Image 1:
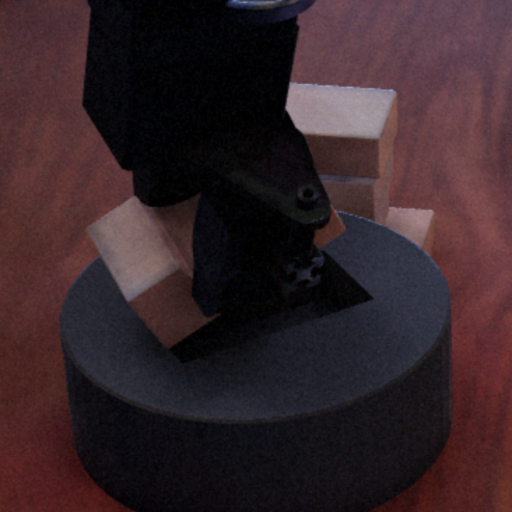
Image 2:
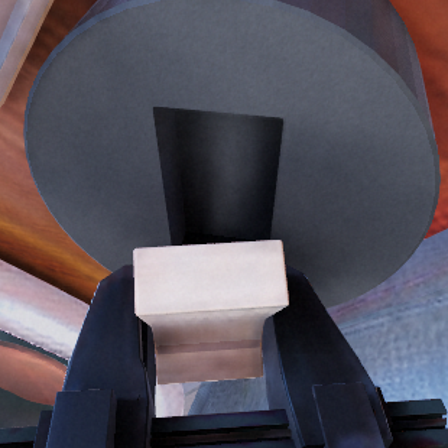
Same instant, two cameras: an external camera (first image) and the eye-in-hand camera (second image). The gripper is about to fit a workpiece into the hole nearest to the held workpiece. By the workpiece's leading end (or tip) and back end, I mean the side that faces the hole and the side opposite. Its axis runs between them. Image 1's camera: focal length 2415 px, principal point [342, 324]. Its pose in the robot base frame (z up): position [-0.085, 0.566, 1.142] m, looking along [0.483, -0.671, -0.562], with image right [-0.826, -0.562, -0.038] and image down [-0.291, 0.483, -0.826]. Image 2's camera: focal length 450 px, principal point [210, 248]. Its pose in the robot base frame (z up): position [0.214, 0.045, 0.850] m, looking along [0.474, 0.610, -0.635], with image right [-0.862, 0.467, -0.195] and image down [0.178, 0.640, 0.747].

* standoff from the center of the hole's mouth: 18.8 mm
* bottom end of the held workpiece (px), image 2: [205, 271]
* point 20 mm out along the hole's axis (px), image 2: [203, 262]

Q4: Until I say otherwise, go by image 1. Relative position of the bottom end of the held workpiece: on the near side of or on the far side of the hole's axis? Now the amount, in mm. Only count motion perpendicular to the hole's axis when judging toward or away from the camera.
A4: 2.2 mm to the near side

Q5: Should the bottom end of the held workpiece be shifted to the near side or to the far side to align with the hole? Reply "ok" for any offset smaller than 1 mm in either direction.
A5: far side
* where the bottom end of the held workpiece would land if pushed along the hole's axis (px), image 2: [218, 221]
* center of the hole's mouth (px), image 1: [255, 305]
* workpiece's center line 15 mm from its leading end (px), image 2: [209, 329]
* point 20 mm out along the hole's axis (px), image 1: [251, 245]
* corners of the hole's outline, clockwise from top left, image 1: [135, 311], [323, 250], [374, 299], [182, 363]
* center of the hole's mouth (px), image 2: [218, 207]
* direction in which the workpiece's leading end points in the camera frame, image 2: [-0.07, -0.97, 0.24]

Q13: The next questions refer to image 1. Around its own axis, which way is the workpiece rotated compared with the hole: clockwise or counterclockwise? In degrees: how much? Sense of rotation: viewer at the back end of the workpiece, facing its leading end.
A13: 5.1° clockwise
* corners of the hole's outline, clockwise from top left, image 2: [152, 106], [284, 118], [265, 280], [174, 267]

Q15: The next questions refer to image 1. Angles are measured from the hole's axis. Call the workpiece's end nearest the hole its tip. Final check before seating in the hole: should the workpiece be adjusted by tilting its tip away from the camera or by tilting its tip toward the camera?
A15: It should be adjusted by tilting its tip 24.8° toward the camera.

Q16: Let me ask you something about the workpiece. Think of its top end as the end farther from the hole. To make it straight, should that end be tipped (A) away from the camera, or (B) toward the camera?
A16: A

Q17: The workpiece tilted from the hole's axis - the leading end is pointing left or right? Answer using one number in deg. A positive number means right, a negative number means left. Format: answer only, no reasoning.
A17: 18.4

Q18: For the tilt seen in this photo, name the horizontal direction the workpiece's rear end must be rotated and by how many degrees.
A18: Right, 18.4°
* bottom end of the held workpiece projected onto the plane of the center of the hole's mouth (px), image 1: [238, 310]
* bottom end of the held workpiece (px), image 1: [234, 254]
